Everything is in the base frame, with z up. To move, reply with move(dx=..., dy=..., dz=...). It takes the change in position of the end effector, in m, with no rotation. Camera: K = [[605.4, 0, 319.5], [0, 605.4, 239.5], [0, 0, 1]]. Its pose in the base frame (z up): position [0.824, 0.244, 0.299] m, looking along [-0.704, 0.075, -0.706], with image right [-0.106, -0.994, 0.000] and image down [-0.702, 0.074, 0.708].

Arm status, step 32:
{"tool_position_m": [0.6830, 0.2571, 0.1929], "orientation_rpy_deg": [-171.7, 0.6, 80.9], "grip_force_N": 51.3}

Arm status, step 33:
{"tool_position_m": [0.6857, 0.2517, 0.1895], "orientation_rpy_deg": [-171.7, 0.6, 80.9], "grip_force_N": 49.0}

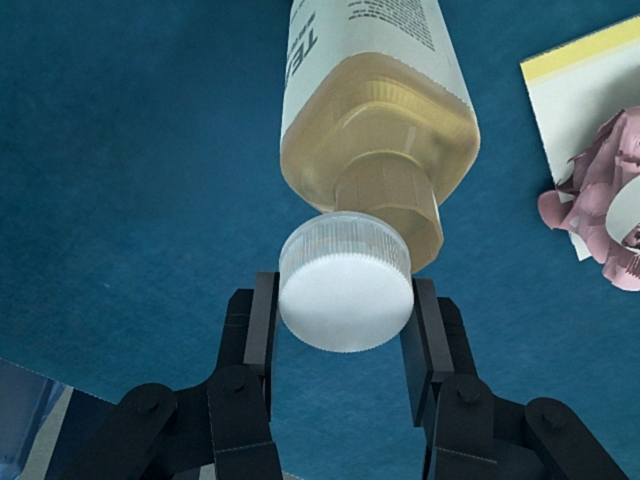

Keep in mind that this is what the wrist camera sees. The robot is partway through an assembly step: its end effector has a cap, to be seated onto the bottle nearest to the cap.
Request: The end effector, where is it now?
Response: [0.6857, 0.2517, 0.1895]
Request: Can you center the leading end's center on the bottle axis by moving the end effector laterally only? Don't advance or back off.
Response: move(dx=0.0010, dy=-0.0134, dz=0.0000)
